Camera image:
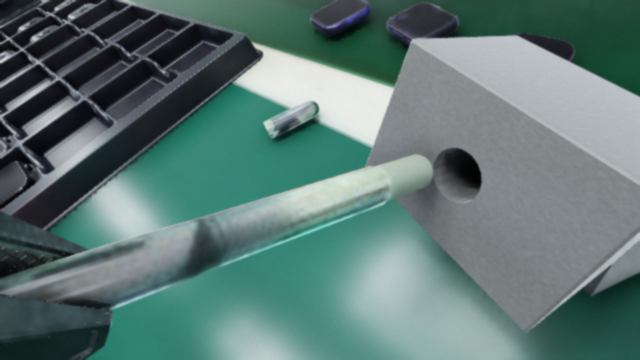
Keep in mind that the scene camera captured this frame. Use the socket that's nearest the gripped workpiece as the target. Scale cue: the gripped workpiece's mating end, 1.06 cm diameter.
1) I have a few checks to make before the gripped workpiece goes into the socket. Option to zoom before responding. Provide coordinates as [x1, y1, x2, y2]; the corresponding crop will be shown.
[310, 60, 550, 300]
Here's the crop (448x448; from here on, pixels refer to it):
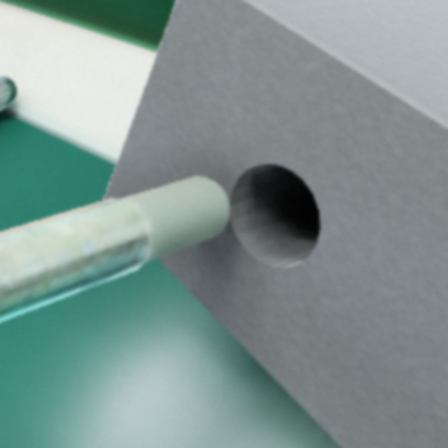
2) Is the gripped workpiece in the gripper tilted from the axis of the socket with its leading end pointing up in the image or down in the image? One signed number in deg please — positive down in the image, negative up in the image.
-1
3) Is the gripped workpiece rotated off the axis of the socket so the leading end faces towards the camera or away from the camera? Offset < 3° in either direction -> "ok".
ok
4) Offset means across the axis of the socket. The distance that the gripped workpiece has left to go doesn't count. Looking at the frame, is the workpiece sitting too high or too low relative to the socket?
Too high
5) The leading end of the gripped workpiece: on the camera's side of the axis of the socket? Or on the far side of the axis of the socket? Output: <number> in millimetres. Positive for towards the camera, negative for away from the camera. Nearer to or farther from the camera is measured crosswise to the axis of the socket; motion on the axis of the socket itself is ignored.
-8
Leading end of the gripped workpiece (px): (208, 205)
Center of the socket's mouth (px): (272, 216)
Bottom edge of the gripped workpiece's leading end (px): (219, 235)
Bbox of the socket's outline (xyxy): [230, 164, 319, 266]
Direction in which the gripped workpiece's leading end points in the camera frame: [0.82, -0.25, 0.52]
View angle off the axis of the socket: 39°
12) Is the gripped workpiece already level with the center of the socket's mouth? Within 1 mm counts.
No
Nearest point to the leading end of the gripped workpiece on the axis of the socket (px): (256, 221)
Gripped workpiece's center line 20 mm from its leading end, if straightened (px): (110, 234)
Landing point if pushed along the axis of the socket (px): (224, 200)
